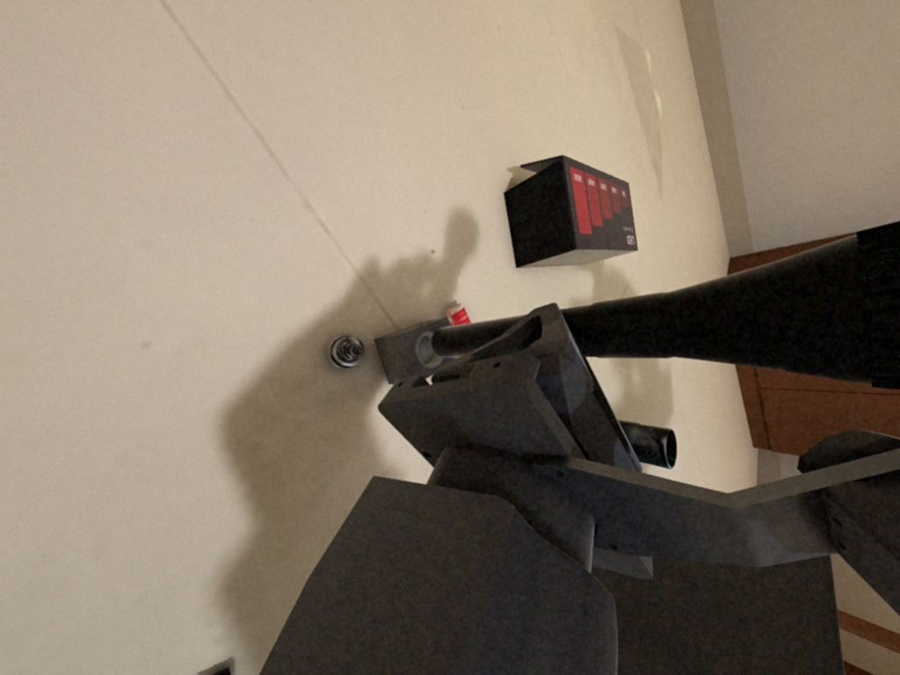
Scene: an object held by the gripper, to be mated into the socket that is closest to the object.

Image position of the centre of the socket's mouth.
[430, 349]
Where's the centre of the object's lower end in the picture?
[443, 342]
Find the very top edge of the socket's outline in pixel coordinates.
[429, 333]
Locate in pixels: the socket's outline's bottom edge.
[431, 366]
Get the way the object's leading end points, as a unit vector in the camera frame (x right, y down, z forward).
[-0.58, 0.06, 0.81]
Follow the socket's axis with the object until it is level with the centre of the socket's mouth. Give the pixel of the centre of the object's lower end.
[441, 342]
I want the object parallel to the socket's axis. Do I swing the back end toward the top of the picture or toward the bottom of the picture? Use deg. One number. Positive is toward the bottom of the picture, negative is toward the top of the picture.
0
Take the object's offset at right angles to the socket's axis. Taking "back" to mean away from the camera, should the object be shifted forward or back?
forward
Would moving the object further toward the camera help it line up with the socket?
Yes
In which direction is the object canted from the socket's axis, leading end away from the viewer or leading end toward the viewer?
away
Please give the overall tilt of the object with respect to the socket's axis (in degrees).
4
